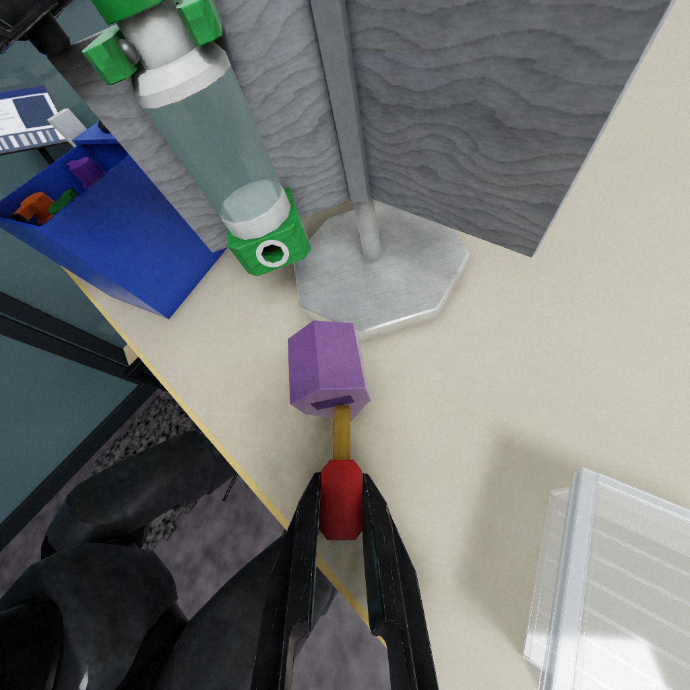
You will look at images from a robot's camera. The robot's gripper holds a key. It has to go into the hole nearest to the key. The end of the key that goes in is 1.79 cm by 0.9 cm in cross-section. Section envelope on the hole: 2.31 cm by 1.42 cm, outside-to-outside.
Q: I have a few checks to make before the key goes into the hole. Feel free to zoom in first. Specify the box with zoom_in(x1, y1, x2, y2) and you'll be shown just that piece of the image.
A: zoom_in(290, 350, 500, 560)
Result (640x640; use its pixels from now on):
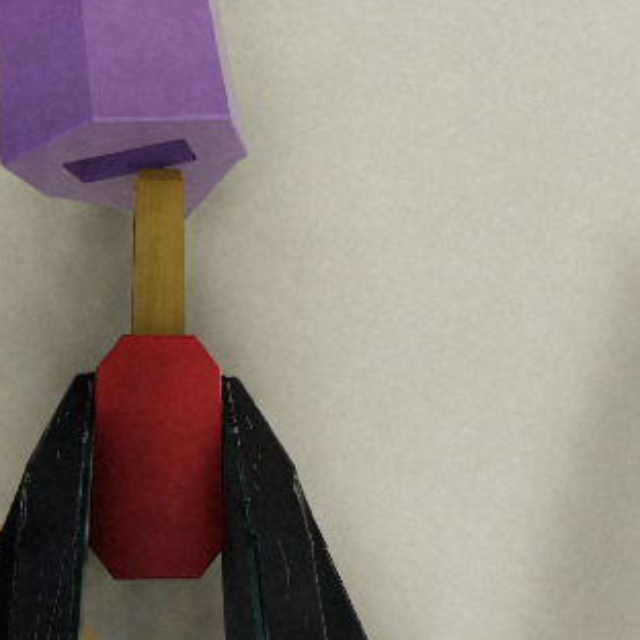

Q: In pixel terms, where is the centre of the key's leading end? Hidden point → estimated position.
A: (159, 169)

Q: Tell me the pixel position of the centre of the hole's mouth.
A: (131, 162)

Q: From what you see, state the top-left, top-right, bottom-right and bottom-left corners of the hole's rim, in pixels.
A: (59, 164), (183, 137), (198, 159), (83, 183)

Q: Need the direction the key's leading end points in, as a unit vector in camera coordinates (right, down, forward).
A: [0.00, -0.87, 0.50]

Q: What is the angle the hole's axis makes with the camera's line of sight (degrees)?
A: 72.3

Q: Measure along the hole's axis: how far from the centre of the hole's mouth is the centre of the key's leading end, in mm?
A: 2.2 mm

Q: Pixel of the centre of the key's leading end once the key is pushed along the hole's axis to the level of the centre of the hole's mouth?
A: (157, 158)

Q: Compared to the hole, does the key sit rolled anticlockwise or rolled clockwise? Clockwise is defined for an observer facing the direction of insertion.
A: clockwise

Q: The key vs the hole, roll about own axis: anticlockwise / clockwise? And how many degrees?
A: 15.5 degrees clockwise

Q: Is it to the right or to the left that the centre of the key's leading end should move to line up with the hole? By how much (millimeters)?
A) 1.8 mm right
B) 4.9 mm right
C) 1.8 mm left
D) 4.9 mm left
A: D

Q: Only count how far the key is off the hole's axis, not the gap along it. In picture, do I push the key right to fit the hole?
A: No
